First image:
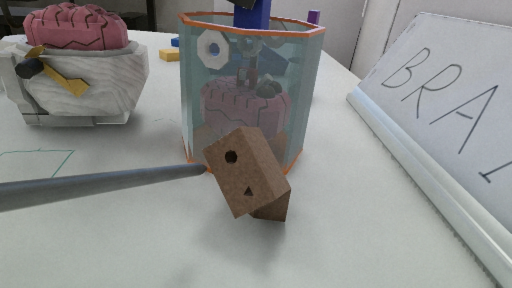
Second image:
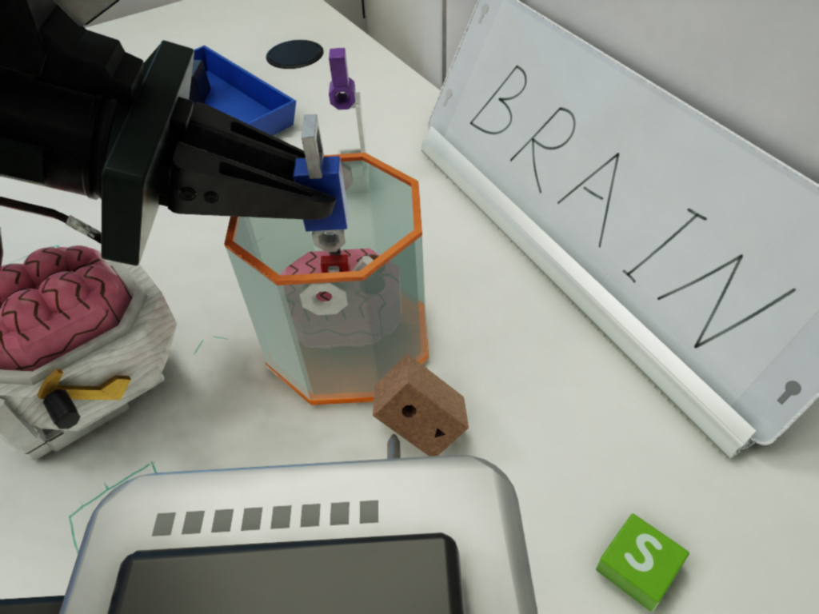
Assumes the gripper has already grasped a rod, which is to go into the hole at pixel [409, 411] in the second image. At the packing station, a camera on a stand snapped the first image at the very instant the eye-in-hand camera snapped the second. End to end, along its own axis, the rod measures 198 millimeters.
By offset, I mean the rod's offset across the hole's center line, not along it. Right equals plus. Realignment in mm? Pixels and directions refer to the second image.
7.5 mm
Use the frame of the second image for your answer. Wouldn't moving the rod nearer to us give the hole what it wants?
Yes
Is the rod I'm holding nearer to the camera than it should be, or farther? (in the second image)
It's farther than it should be.
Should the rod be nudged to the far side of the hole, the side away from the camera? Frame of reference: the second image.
No
